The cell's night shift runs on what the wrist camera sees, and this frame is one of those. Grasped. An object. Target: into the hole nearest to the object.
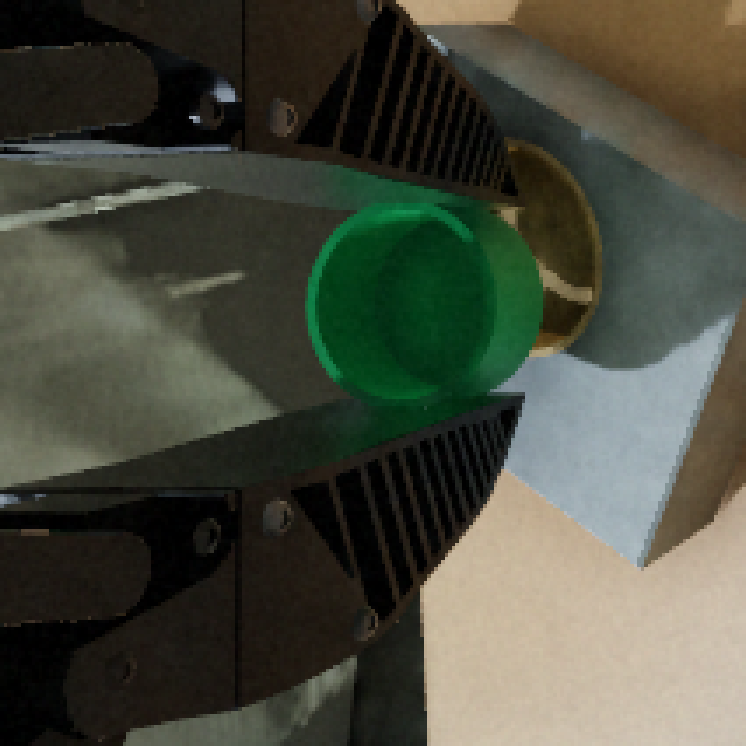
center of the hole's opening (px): [514, 249]
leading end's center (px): [458, 301]
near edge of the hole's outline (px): [591, 227]
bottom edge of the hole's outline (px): [542, 348]
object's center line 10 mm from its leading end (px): [420, 303]
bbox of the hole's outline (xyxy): [438, 146, 595, 349]
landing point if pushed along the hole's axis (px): [486, 293]
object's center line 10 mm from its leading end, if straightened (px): [406, 316]
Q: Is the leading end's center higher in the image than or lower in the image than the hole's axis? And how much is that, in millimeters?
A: lower, 6 mm
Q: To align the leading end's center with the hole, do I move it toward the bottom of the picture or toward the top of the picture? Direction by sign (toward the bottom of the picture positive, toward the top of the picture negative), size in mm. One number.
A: -6
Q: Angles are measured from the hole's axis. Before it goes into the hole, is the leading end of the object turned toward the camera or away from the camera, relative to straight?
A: away
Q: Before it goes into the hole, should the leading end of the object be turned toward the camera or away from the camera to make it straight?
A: toward
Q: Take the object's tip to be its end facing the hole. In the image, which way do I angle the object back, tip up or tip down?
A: Tip up
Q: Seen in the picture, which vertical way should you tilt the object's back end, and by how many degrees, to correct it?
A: Down, 8°
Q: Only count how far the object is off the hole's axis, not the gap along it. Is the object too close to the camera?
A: No.
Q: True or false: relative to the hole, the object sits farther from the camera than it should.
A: True
